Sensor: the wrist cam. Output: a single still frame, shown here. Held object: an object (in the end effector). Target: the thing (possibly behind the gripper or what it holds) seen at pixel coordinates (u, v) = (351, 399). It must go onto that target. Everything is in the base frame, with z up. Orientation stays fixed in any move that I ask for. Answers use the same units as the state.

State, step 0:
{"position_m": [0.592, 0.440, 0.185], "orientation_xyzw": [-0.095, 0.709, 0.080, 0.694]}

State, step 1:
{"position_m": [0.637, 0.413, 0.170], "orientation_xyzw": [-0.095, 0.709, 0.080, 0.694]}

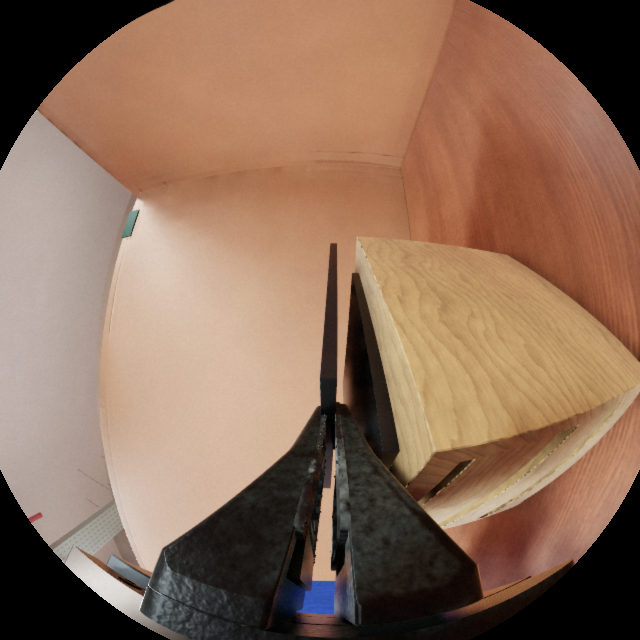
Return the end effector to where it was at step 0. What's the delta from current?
[-0.045, 0.027, 0.015]

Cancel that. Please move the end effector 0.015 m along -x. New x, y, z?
[0.622, 0.413, 0.170]
